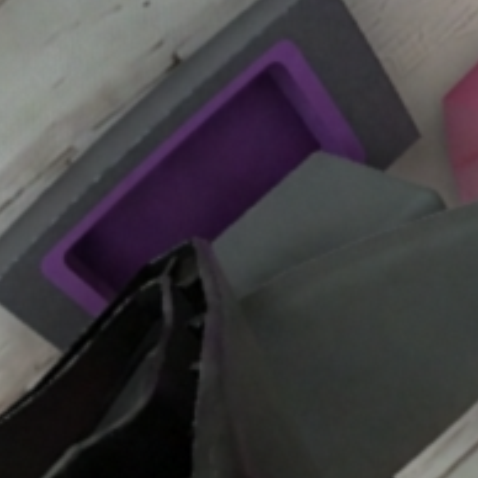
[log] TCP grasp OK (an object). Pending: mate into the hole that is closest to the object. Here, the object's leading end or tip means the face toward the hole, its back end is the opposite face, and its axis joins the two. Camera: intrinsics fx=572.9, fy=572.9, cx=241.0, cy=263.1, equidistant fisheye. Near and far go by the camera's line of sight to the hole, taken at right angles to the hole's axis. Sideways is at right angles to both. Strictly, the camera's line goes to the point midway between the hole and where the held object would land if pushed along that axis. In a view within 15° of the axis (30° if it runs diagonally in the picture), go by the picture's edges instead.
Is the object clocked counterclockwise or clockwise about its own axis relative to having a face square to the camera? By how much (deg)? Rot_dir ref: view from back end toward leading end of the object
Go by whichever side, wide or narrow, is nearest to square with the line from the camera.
clockwise, 3°
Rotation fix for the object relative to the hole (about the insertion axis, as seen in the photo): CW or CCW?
CCW
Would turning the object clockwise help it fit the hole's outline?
No.
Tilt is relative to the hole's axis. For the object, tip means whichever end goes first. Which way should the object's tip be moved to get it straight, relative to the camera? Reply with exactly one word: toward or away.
toward
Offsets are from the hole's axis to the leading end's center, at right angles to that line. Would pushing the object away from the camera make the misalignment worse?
Yes
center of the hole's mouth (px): (214, 207)
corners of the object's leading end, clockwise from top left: (116, 326), (317, 147), (380, 238), (199, 401)
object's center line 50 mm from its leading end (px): (342, 369)
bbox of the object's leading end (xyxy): [116, 147, 380, 401]
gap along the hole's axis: 6.7 mm
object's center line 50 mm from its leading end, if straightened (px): (356, 388)
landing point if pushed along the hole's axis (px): (246, 269)
